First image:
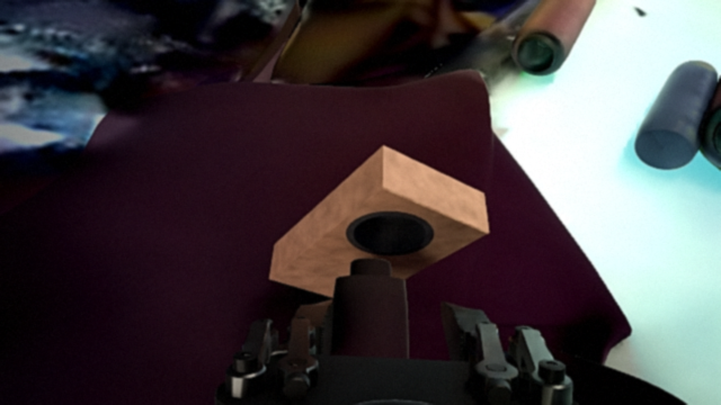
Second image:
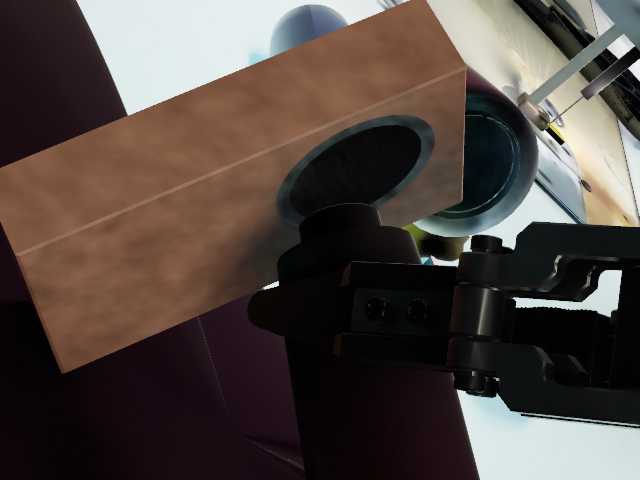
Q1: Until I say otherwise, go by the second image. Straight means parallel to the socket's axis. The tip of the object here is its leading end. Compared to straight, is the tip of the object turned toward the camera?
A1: Yes
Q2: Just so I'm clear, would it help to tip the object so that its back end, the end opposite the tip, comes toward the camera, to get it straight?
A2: Yes
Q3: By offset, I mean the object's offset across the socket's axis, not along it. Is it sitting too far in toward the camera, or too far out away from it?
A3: Too far in toward the camera
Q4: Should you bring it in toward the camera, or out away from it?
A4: Out away from it
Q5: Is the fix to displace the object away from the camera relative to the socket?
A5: Yes
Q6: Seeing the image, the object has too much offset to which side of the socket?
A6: The left
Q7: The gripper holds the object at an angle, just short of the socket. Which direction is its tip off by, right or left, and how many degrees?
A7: Right, 16 degrees
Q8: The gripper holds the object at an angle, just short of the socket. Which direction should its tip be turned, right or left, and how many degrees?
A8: Left, 16 degrees
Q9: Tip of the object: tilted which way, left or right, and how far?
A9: 16° to the right
